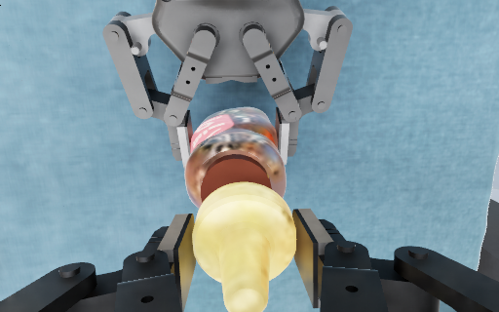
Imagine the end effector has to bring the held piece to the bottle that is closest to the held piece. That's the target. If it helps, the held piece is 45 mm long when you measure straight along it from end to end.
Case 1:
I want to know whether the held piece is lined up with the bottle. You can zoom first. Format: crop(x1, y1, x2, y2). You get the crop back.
crop(140, 92, 360, 312)
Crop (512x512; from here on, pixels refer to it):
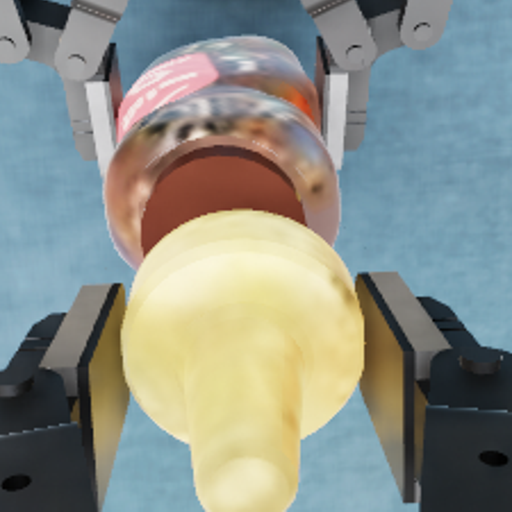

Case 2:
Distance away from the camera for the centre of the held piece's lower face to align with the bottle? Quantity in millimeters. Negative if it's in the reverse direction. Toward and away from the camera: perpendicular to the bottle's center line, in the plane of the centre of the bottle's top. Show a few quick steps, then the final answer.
Leading end at (242, 313), bottle at (223, 236)
Gap along the axis ≈ 30.7 mm
Pushed straight on, it lands at (237, 248)
Its miss has a component of 13.1 px farther from the camera
Scale that way ≈ 4.23 px/mm
Offset = 13.1 / 4.23 = 3.1 mm
So: -3.1

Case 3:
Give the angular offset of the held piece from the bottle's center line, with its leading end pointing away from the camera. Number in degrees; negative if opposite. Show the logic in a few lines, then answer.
Leading end at (242, 313)
30 mm back along its center line: (246, 411)
If it were straight, that would be at (249, 407)
The difference has a component of 4.0 px farther from the camera
At about 5.87 px/mm, that's 4.0 / 5.87 = 0.7 mm
Its tail end leans asin(0.7 / 30) = 1° that way, so its leading end points closer to the camera
So: -1
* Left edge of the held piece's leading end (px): (127, 319)
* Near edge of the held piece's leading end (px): (236, 207)
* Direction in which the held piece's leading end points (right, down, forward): [-0.03, -0.29, 0.96]
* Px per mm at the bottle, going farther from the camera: 4.2
